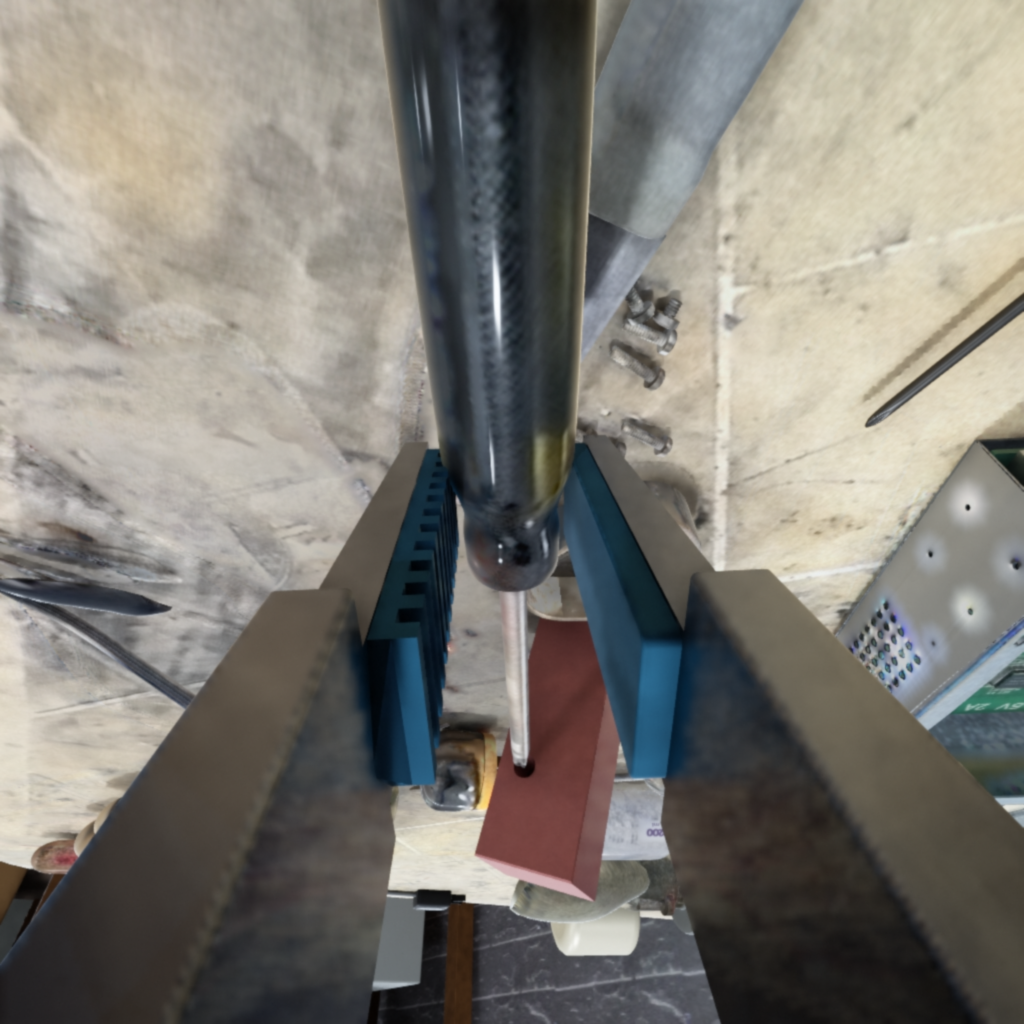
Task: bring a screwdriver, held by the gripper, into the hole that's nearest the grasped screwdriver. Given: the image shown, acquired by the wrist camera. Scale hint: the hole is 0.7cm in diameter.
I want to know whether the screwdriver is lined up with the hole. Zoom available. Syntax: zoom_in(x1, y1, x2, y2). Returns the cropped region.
zoom_in(440, 700, 550, 810)
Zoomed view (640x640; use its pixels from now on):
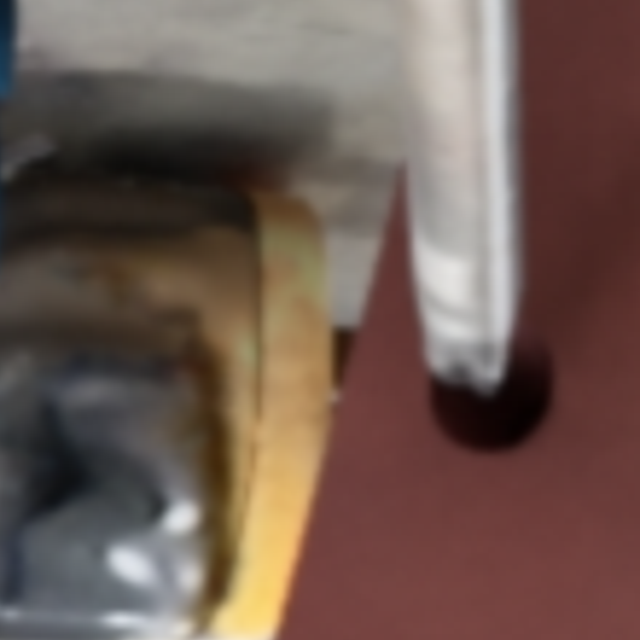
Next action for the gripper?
Swing the screwdriver's tail end 17° left, pivoting on its leading end. Then slide it straight in.
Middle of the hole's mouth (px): (491, 383)
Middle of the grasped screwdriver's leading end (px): (473, 374)
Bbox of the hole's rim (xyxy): [428, 314, 555, 453]
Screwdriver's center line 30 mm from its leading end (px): (463, 134)
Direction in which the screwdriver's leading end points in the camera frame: [0.03, 0.69, 0.72]
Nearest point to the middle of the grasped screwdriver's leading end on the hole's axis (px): (478, 368)
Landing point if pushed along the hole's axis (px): (487, 389)
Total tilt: 17°
